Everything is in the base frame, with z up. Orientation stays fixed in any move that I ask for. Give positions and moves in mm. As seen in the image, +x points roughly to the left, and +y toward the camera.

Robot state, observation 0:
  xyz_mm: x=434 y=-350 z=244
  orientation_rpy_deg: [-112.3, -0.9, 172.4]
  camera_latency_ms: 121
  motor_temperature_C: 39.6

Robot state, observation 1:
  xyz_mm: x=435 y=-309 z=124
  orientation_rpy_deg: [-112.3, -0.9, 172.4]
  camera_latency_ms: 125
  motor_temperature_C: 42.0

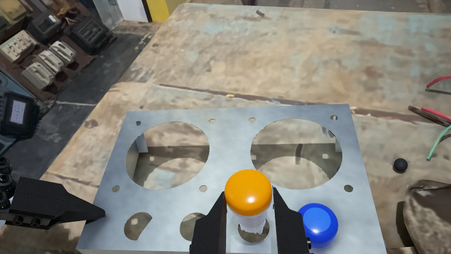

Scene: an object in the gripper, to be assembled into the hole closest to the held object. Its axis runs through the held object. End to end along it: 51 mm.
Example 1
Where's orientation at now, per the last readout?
[-112.3, -0.9, 172.4]
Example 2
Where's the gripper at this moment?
x=435 y=-309 z=124
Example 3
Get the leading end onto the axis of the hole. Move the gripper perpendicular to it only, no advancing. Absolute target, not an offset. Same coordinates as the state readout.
x=435 y=-309 z=124
